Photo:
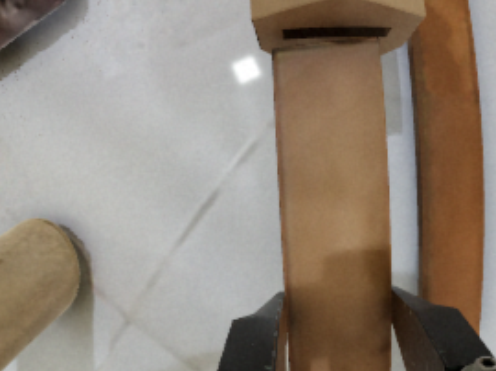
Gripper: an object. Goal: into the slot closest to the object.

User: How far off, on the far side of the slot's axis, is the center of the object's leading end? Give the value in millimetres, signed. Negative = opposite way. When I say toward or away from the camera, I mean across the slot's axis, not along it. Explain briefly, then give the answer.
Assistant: Leading end at [326, 44], slot at [336, 32]
Gap along the axis ≈ 4.6 mm
Pushed straight in, it lands at [325, 31]
Its miss has a component of 0.9 px closer to the camera
Scale that way ≈ 1.03 px/mm
Offset = 0.9 / 1.03 = 0.9 mm
Answer: -0.9

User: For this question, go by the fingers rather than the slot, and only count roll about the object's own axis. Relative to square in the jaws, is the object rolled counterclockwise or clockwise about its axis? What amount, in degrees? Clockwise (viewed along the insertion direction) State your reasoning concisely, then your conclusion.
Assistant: Across its leading end, its midline runs from [274, 49] to [378, 41]
Square in the fingers, that would run from [273, 47] to [377, 44]
So it's rolled about 9° counterclockwise
Answer: 9° counterclockwise

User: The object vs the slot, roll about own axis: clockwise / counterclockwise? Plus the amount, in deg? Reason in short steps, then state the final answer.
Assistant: Across its leading end, its midline runs from [274, 49] to [378, 41]
Matched to the slot, that would run from [273, 47] to [377, 44]
So it's rolled about 9° counterclockwise
Answer: 9° counterclockwise

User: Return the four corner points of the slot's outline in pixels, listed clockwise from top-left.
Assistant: [281, 29], [392, 27], [386, 37], [282, 39]

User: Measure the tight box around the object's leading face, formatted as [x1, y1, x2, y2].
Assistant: [271, 36, 378, 54]

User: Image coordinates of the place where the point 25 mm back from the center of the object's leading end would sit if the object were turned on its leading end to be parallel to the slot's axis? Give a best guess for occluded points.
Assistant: [331, 117]
